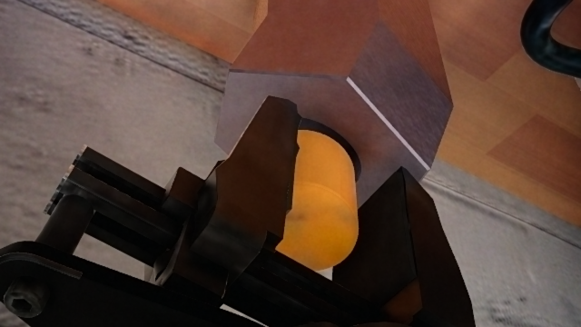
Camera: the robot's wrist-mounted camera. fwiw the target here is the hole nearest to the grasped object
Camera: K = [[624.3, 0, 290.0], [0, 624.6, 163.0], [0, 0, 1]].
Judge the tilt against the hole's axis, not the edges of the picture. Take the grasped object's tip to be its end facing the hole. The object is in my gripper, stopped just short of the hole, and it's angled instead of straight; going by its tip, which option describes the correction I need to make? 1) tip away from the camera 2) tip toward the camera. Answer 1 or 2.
2
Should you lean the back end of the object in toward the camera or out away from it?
away
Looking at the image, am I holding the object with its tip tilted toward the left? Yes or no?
Yes
